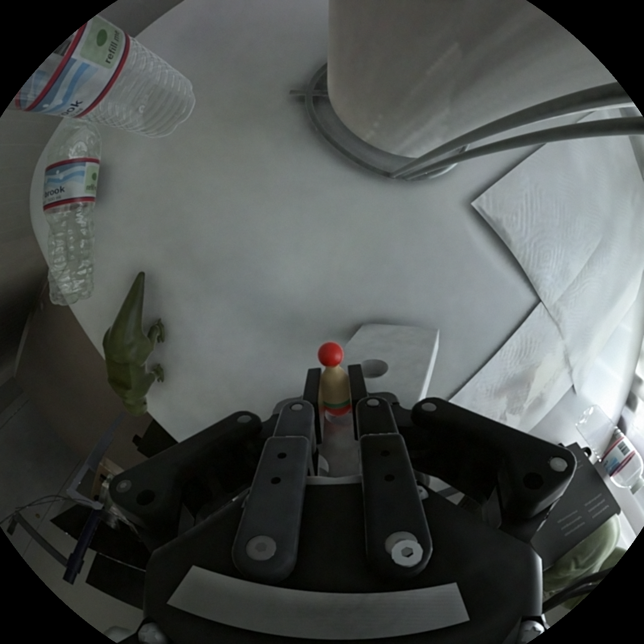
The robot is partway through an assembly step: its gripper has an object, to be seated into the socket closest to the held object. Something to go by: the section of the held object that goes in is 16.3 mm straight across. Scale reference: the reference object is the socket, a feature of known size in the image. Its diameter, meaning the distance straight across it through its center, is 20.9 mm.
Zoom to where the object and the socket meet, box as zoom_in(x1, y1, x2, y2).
zoom_in(260, 290, 410, 440)
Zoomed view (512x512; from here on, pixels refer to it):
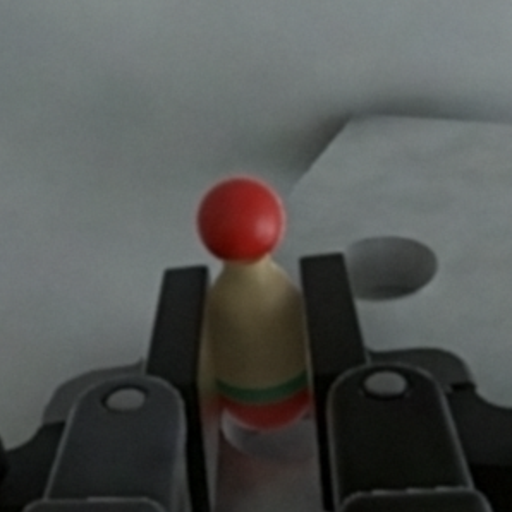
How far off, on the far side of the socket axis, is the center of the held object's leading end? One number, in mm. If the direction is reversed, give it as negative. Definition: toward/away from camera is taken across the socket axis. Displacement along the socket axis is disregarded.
2
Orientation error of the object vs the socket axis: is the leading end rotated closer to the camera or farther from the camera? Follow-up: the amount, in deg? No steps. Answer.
Farther, 1°
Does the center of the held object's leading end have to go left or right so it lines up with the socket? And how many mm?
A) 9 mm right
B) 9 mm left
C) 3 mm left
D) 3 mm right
D
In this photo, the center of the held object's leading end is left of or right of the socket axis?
Left
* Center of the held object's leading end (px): (269, 405)
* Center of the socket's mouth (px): (289, 412)
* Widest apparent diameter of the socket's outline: 137 px
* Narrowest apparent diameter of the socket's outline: 92 px
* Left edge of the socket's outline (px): (221, 423)
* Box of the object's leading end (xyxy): [226, 376, 312, 435]
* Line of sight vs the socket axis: 47°
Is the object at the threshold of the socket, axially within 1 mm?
Yes
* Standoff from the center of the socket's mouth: 1 mm
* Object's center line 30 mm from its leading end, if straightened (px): (241, 243)
